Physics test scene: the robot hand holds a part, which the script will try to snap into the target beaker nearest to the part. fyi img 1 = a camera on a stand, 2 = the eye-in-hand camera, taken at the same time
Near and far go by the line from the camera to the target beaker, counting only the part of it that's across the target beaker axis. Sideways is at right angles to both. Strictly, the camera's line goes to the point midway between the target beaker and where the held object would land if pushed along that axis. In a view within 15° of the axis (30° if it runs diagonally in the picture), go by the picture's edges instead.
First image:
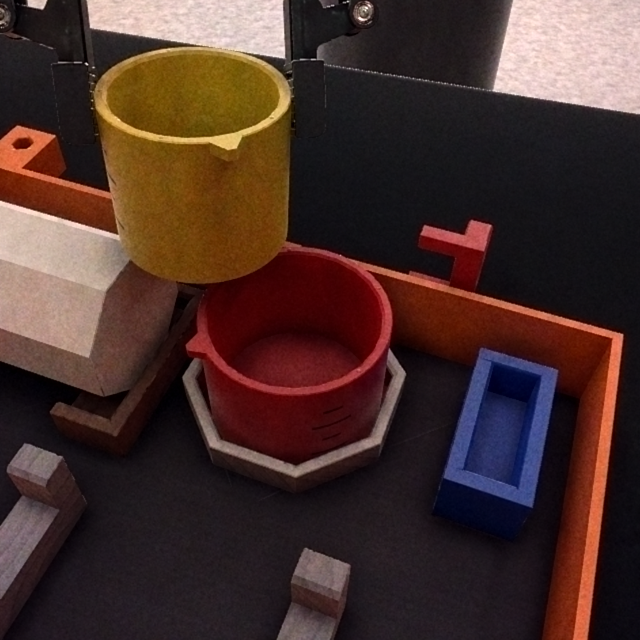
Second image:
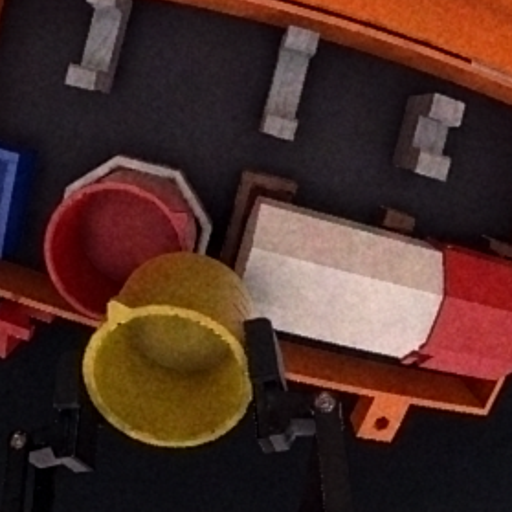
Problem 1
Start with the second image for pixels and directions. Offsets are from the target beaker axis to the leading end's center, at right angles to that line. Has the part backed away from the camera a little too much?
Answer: Yes

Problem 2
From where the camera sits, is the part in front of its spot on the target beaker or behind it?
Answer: behind

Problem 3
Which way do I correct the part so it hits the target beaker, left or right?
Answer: left

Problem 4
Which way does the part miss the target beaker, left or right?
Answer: right

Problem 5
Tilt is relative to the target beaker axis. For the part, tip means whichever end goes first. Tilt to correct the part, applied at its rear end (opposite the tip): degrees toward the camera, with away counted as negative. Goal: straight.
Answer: 4.4°

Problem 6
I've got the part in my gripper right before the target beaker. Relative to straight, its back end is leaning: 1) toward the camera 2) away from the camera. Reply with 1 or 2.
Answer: 2

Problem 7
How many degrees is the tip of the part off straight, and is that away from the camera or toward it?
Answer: 4.4°, toward the camera
